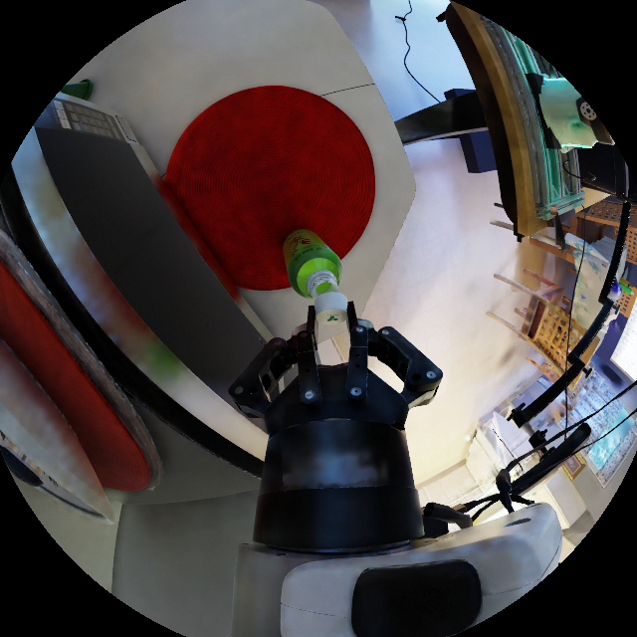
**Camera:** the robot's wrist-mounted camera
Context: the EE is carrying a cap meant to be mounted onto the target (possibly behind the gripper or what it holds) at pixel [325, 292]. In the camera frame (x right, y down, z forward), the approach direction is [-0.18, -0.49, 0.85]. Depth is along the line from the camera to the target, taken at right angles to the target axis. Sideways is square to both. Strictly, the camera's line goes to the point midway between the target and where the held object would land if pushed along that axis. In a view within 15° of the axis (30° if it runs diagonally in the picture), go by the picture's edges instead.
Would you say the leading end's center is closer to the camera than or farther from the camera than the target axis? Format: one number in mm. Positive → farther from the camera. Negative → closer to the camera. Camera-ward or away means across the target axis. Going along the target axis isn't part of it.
1

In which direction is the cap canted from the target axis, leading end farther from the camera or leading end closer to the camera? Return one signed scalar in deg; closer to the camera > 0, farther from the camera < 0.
27

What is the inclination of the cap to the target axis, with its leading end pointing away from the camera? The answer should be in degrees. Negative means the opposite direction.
-27
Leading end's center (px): [330, 300]
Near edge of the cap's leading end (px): [323, 292]
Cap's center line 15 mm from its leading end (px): [331, 315]
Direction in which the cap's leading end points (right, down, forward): [-0.04, -0.88, 0.47]
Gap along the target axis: 19 mm
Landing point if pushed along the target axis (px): [326, 292]
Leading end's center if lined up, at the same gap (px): [330, 300]
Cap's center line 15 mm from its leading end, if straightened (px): [334, 308]
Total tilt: 33°
